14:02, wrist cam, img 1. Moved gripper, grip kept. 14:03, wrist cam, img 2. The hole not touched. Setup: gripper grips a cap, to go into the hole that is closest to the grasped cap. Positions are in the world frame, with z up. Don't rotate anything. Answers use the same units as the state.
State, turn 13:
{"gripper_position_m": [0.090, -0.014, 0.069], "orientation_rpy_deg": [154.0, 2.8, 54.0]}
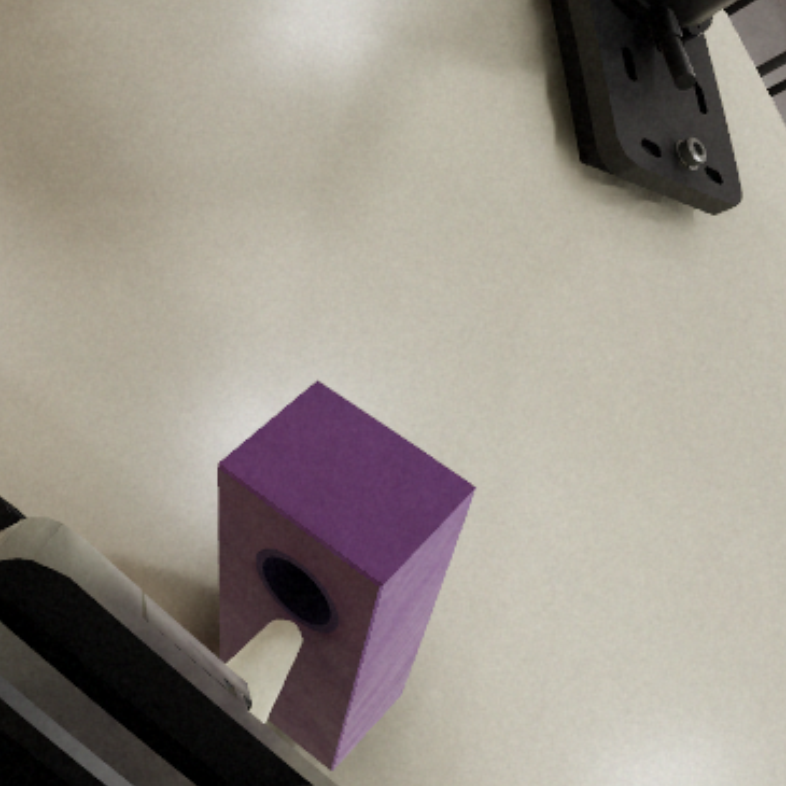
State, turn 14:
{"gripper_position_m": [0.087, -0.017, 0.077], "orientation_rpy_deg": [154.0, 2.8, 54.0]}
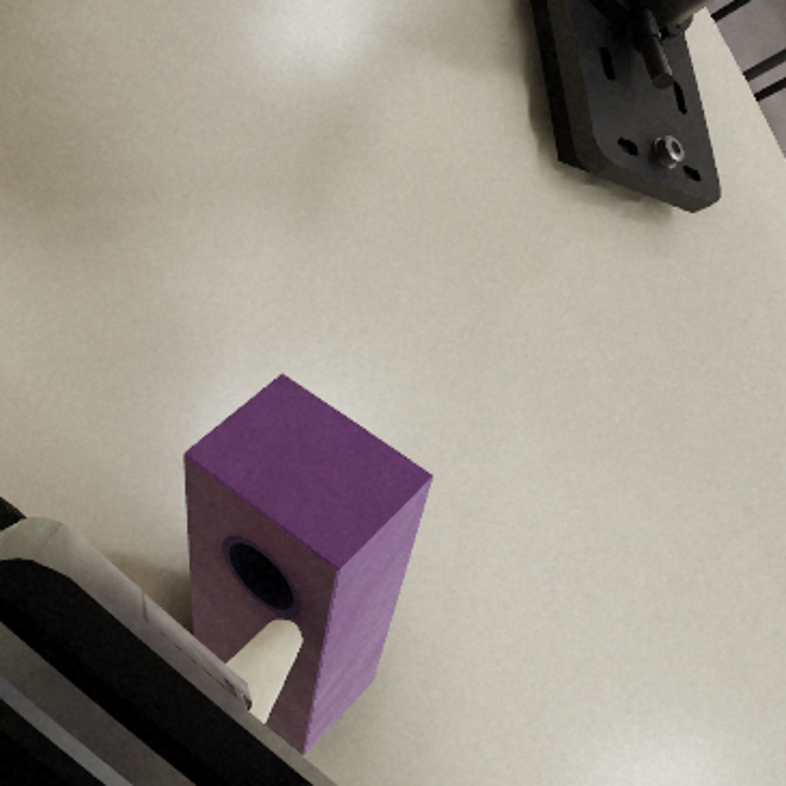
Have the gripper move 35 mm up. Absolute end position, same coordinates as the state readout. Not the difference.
[0.087, -0.017, 0.112]
